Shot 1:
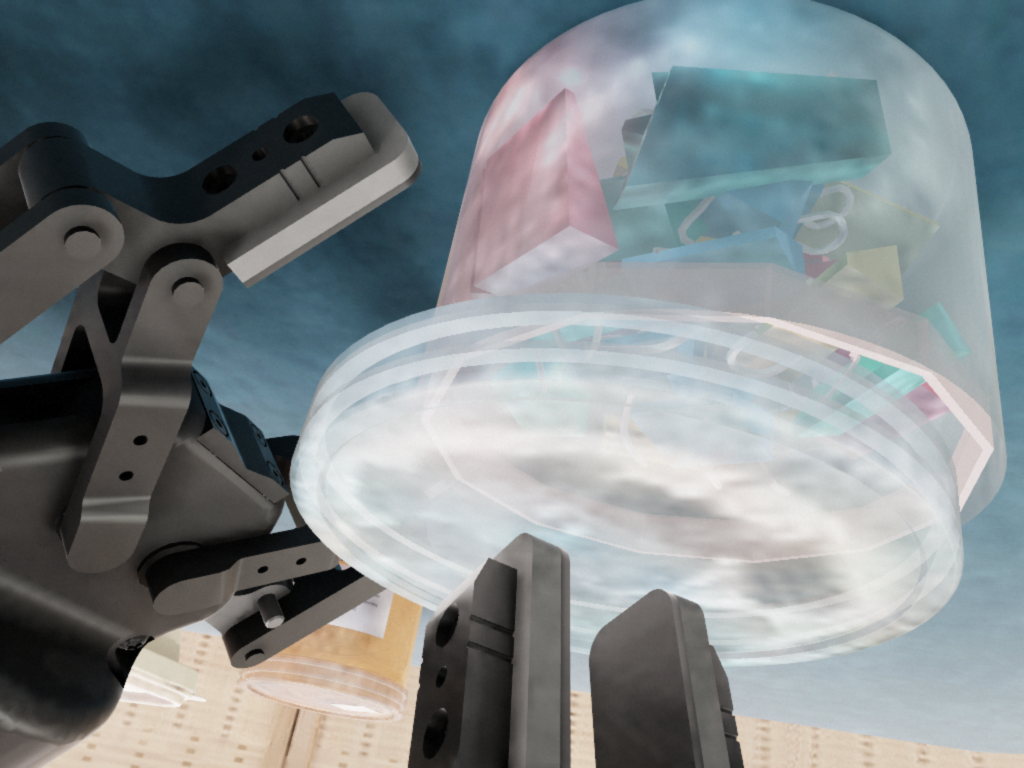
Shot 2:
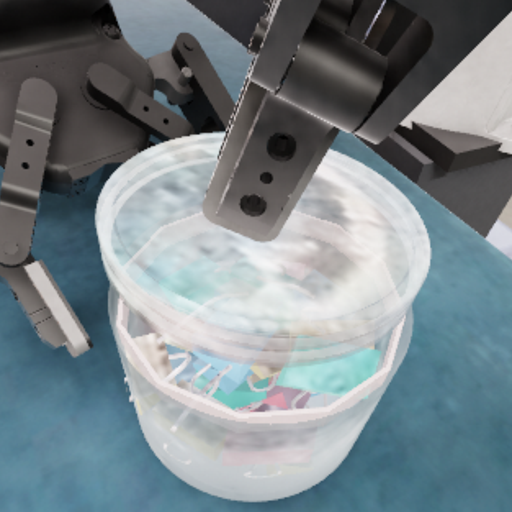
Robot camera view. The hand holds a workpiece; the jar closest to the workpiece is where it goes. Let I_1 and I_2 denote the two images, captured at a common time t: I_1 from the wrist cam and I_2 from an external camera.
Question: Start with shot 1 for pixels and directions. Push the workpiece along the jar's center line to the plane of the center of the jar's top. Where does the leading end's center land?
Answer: [620, 442]

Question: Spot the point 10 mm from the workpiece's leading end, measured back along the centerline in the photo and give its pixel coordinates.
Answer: [607, 546]

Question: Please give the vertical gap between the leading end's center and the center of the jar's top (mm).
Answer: 8.9

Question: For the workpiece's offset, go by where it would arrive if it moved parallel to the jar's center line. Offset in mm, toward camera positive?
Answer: 6.3 mm

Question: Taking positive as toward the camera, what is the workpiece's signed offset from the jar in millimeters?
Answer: +6.3 mm

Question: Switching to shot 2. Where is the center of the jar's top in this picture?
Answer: [263, 290]

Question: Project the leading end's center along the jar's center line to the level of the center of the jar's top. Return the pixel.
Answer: [261, 262]

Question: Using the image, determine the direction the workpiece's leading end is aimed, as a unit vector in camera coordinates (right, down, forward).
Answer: [-0.12, 0.64, 0.76]

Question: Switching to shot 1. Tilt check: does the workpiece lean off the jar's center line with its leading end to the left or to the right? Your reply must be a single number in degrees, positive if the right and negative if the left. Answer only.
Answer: 1

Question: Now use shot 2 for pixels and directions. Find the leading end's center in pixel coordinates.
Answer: [263, 242]

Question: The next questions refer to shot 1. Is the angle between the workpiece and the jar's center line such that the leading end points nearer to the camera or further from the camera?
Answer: Further

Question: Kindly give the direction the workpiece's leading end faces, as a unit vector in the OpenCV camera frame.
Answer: [0.18, -0.83, 0.53]

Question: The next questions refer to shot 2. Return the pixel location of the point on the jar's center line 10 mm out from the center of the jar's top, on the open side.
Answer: [265, 267]

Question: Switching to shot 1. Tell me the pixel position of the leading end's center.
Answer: [614, 490]

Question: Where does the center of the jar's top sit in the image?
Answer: [688, 465]

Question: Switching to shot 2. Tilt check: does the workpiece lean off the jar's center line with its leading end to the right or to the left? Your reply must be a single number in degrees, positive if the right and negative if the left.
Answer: -2

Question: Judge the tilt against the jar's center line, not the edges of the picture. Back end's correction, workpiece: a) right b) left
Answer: b
